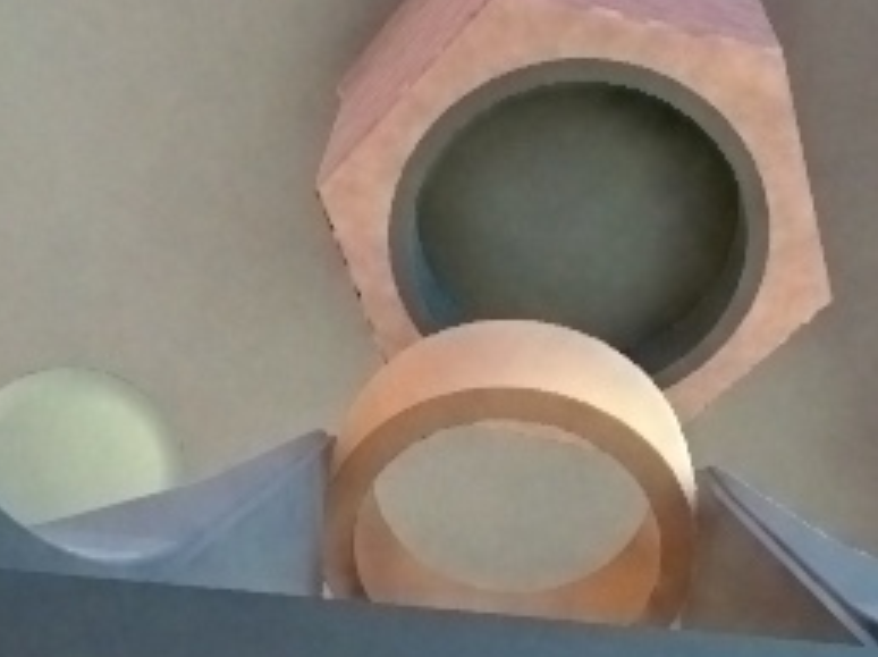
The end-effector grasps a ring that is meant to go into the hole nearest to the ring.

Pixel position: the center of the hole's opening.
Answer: [578, 247]
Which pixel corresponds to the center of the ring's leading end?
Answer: [512, 477]
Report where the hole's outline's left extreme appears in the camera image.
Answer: [410, 249]
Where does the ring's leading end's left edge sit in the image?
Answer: [338, 476]
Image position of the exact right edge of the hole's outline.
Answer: [747, 244]
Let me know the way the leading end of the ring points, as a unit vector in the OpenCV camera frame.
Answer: [0.04, -0.53, 0.85]
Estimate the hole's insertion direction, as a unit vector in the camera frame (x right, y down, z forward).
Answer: [0.02, -0.57, 0.82]
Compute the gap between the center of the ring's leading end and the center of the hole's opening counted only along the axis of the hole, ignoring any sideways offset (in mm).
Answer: 27.0
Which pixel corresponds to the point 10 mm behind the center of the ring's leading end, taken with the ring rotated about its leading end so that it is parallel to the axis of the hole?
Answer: [511, 528]
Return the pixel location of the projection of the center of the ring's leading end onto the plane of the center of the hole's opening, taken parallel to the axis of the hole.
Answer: [515, 362]
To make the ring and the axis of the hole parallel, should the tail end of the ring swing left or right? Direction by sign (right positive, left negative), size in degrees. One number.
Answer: 1.2
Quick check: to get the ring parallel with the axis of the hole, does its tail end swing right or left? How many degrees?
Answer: 1.2° right
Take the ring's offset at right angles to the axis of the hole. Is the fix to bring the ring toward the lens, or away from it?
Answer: Toward the lens, 16.4 mm.
